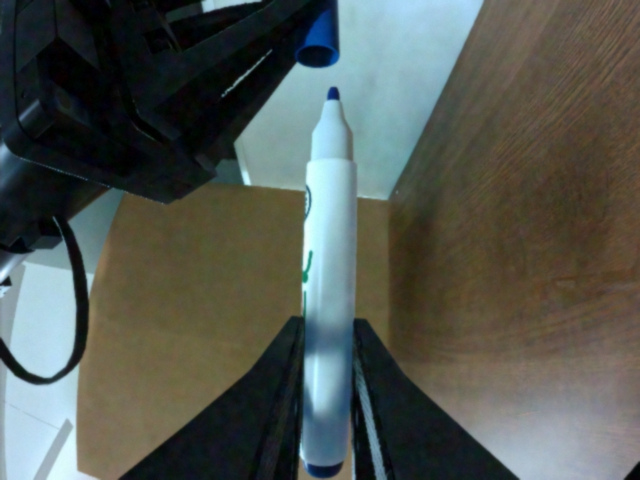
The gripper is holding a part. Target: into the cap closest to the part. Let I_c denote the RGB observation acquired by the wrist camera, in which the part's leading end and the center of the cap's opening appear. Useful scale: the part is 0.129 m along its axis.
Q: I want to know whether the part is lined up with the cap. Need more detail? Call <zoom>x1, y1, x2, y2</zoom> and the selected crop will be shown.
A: <zoom>230, 30, 420, 220</zoom>
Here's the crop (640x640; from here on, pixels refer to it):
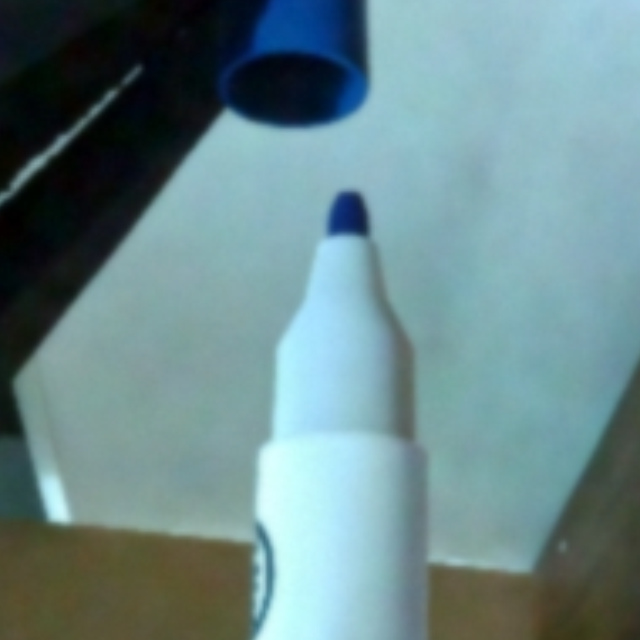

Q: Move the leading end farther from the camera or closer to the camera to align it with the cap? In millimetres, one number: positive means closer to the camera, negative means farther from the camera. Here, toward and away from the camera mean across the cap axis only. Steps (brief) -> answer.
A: Leading end at [348, 191], cap at [292, 89]
Gap along the axis ≈ 11.4 mm
Pushed straight in, it lands at [349, 98]
Its miss has a component of 7.4 px farther from the camera
Scale that way ≈ 5.29 px/mm
Offset = 7.4 / 5.29 = 1.4 mm
=> 1.4

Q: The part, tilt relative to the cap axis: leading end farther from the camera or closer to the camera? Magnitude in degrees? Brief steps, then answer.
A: If it were straight, the part would be seen about 61° from end-on
It's seen about 60° from end-on
Its rear end leans 61 - 60 = 1° closer to the camera, so its leading end points farther from the camera
=> 1° farther

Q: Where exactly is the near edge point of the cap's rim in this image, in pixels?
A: [291, 51]

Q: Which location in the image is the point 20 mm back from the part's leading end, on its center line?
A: [345, 377]

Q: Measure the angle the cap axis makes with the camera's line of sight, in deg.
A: 56

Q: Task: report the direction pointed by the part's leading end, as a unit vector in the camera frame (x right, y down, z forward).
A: [0.03, -1.00, 0.05]

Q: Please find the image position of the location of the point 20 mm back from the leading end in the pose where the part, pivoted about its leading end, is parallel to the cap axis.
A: [348, 378]
